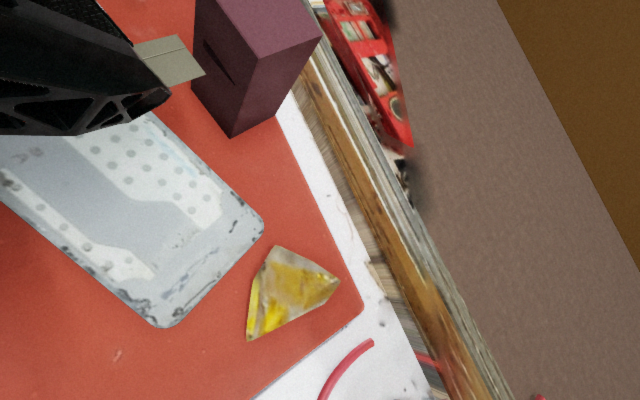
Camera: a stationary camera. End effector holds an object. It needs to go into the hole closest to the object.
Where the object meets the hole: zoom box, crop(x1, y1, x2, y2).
crop(130, 0, 260, 130)
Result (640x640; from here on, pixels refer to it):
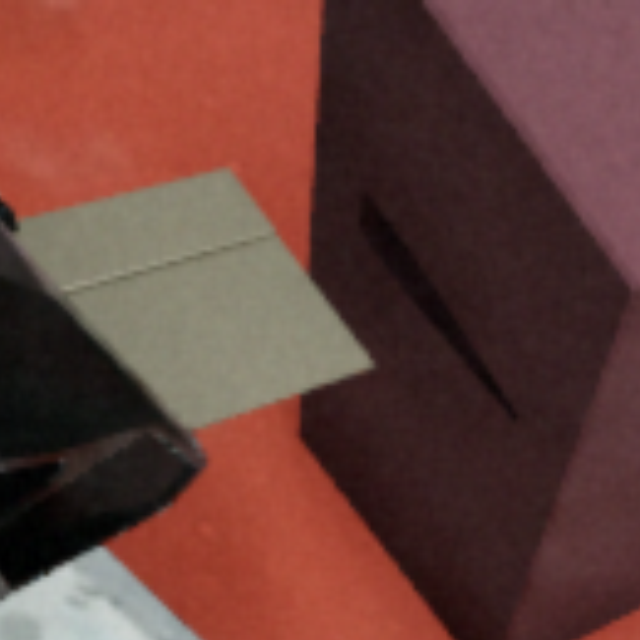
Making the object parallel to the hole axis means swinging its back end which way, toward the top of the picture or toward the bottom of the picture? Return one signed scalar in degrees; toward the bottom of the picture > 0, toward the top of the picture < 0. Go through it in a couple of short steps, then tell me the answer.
Leading end at (302, 269)
10 mm back along its center line: (191, 303)
If it were straight, that would be at (191, 304)
The difference has a component of 1.4 px toward the top of the picture
At about 15.0 px/mm, that's 1.4 / 15.0 = 0.1 mm
Its back end leans asin(0.1 / 10) = 1° that way, so its leading end points toward the bottom of the picture
Answer: +1
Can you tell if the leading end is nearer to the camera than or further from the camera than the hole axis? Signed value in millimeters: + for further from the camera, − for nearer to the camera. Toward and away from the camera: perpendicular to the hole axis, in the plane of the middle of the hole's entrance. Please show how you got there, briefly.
Leading end at (302, 269), hole at (439, 315)
Gap along the axis ≈ 11.7 mm
Pushed straight in, it lands at (420, 232)
Its miss has a component of 15.4 px nearer to the camera
Scale that way ≈ 5.0 px/mm
Offset = 15.4 / 5.0 = 3.1 mm
Answer: -3.1
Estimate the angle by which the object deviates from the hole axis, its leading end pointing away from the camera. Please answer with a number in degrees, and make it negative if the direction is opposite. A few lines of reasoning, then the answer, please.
Leading end at (302, 269)
10 mm back along its center line: (191, 303)
If it were straight, that would be at (191, 304)
The difference has a component of 0.6 px nearer to the camera
At about 4.14 px/mm, that's 0.6 / 4.14 = 0.1 mm
Its back end leans asin(0.1 / 10) = 1° that way, so its leading end points further from the camera
Answer: +1
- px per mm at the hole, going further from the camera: 4.9
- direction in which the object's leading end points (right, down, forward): [0.66, -0.55, 0.51]
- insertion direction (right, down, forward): [0.67, -0.56, 0.50]
